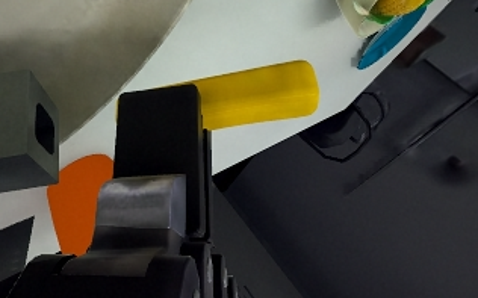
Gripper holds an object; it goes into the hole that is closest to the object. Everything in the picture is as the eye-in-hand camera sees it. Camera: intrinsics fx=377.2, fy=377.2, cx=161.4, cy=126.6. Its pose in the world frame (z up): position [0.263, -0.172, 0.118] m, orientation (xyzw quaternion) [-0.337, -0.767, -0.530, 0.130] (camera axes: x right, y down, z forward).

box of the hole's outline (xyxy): [35, 103, 54, 155]
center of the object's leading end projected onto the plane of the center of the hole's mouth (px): (45, 131)
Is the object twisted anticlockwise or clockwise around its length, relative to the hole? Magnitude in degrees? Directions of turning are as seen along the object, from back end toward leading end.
0 deg
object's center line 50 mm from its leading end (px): (300, 89)
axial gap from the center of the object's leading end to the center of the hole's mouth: 21.9 mm
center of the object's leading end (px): (119, 119)
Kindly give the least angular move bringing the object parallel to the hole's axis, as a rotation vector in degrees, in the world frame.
[-6, -3, -9]
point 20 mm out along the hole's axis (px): (112, 118)
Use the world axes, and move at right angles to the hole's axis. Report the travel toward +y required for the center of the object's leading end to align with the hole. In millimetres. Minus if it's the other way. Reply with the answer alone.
-0.3
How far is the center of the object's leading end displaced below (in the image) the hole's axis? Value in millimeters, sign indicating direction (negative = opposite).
0.6
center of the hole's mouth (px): (45, 129)
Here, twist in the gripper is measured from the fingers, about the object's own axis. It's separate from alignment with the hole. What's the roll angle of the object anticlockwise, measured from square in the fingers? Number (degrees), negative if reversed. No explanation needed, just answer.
-1
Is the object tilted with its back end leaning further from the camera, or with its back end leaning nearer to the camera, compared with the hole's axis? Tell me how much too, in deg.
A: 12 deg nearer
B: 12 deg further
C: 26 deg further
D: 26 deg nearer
A
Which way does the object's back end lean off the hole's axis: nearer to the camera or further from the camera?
nearer
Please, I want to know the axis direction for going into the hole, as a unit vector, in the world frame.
[0.84, -0.31, -0.45]
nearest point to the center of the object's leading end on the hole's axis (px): (119, 117)
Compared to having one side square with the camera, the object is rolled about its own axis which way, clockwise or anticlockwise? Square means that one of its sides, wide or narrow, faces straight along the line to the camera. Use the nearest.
clockwise
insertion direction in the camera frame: [-0.99, 0.16, 0.03]
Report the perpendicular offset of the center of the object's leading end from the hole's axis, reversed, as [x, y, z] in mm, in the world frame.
[-0.3, -0.3, -0.4]
